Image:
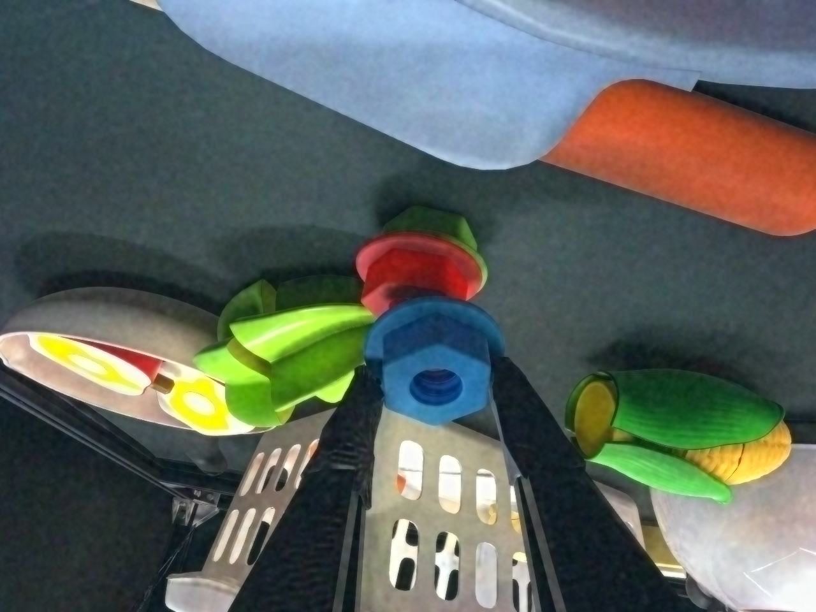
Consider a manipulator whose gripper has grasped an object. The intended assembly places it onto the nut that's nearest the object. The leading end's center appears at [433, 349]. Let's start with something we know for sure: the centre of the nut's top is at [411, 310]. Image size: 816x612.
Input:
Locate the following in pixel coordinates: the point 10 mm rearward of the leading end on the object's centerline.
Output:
[435, 378]

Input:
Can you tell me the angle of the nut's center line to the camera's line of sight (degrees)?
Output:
62°

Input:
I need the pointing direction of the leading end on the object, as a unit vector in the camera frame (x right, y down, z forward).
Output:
[-0.01, -0.62, 0.79]

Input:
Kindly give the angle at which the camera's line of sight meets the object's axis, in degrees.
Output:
43°

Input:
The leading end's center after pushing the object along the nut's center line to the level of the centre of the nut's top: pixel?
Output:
[440, 310]

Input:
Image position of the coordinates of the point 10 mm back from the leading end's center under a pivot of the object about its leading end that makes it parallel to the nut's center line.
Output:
[428, 387]

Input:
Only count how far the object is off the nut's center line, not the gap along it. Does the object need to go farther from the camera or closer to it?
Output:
Farther from the camera, by 2.9 mm.

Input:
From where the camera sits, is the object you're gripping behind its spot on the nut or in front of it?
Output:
In front

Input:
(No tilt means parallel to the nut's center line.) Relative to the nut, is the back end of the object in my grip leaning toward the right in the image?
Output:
Yes

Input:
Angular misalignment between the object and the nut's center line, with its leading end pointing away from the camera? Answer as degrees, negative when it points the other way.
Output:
24

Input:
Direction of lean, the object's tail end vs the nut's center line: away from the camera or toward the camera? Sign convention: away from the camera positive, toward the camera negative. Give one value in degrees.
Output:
-24
